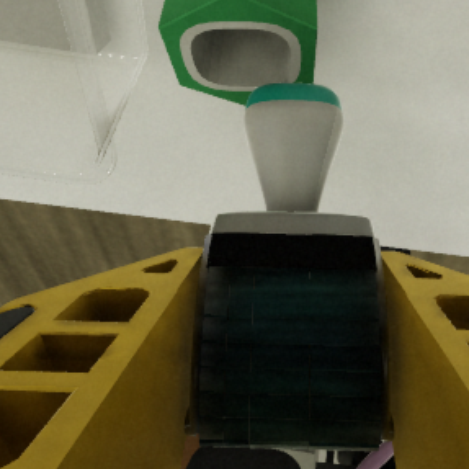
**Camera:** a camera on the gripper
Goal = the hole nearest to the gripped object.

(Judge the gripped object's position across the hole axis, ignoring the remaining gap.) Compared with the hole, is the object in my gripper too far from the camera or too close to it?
It's too far from the camera.
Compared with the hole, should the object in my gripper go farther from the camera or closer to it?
It should go closer to the camera.
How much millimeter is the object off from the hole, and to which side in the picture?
15.5 mm to the right
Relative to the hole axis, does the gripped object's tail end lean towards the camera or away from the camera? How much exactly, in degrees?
Towards, 1 deg
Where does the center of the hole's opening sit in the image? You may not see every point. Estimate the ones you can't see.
[242, 60]
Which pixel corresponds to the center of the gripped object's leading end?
[293, 99]
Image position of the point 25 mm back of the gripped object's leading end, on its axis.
[292, 177]
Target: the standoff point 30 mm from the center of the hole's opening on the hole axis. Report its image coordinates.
[233, 150]
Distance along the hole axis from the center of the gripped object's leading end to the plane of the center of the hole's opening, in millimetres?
9.6 mm
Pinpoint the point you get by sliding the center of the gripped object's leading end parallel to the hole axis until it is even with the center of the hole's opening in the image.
[293, 73]
